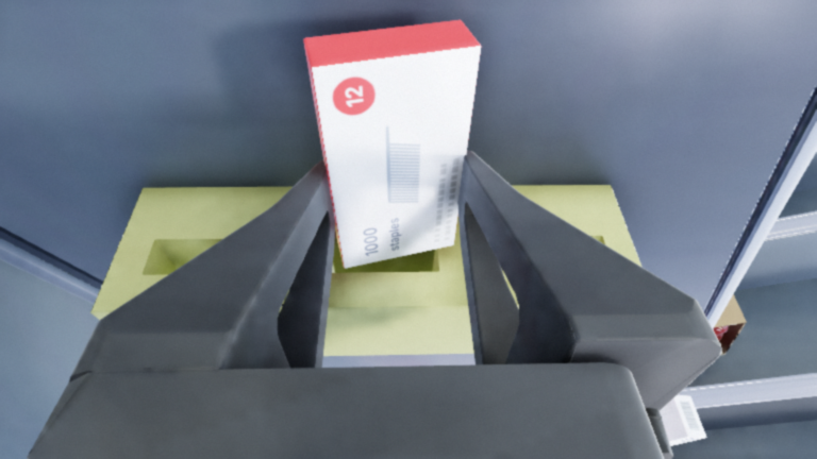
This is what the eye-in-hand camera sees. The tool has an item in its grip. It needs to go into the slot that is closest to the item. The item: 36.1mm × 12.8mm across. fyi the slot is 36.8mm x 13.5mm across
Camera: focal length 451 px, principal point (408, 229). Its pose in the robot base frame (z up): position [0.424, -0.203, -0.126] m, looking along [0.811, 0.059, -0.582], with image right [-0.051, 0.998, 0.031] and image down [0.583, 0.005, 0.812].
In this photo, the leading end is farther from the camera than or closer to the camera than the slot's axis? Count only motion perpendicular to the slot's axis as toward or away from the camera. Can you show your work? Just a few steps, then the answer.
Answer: Leading end at (395, 242), slot at (382, 254)
Gap along the axis ≈ 3.6 mm
Pushed straight in, it lands at (395, 248)
Its miss has a component of 5.8 px farther from the camera
Scale that way ≈ 2.54 px/mm
Offset = 5.8 / 2.54 = 2.3 mm
So: Farther
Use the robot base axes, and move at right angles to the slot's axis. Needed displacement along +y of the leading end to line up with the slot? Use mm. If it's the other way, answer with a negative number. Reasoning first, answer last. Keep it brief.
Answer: Move right ≈ -4.3 mm, along [-0.03, 1.00, -0.01]
Move farther from the camera ≈ -2.3 mm, along [0.00, -0.01, -1.00]
y: -4.3 × 1.0 + -2.3 × -0.01 = -4.3 mm
So: -4.3
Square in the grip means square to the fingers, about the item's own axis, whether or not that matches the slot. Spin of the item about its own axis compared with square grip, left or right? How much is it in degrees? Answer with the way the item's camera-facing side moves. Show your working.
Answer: Across its leading end, its midline runs from (340, 253) to (447, 231)
Square in the fingers, that would run from (339, 242) to (450, 241)
So it's rolled about 14° right
So: Right, 14 degrees
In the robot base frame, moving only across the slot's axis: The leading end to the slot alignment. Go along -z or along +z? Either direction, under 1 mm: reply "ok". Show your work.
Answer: Move right ≈ -4.3 mm, along [-0.03, 1.00, -0.01]
Move farther from the camera ≈ -2.3 mm, along [0.00, -0.01, -1.00]
z: -4.3 × -0.01 + -2.3 × -1.0 = 2.3 mm
So: +z
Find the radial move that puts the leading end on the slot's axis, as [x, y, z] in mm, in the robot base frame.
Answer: [0.1, -4.3, 2.3]
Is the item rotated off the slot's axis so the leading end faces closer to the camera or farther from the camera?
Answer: Closer
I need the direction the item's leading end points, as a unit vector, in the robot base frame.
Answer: [0.99, 0.04, 0.09]
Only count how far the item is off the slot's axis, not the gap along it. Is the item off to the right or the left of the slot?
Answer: It's off to the right.
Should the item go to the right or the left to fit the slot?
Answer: It should go to the left.
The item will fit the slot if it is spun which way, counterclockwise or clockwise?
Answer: clockwise
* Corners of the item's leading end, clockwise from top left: (336, 238), (441, 217), (454, 245), (343, 269)
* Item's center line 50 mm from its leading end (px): (393, 110)
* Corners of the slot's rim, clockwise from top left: (327, 237), (436, 237), (439, 271), (324, 272)
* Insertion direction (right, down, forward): [-0.02, 0.58, 0.81]
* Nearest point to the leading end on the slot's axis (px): (382, 248)
